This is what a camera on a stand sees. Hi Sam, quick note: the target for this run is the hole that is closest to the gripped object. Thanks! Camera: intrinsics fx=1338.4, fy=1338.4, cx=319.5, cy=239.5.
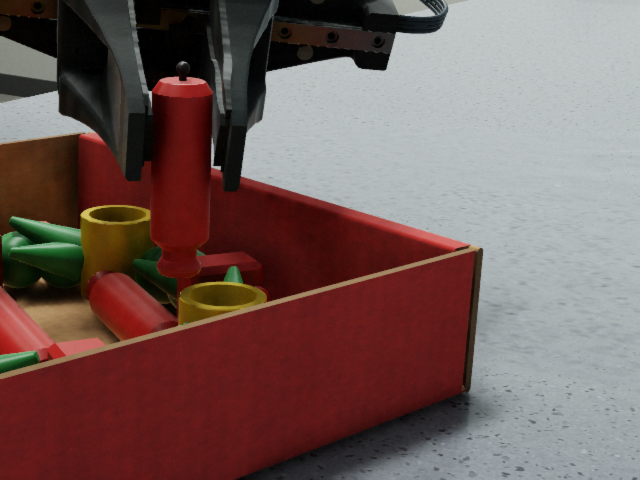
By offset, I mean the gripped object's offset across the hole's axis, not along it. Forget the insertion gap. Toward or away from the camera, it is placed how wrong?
Too far away from the camera
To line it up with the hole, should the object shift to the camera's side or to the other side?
the camera's side
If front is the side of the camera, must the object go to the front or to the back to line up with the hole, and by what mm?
To the front, 4 mm.
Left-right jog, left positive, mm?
-12 mm
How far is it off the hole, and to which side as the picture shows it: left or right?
12 mm to the left
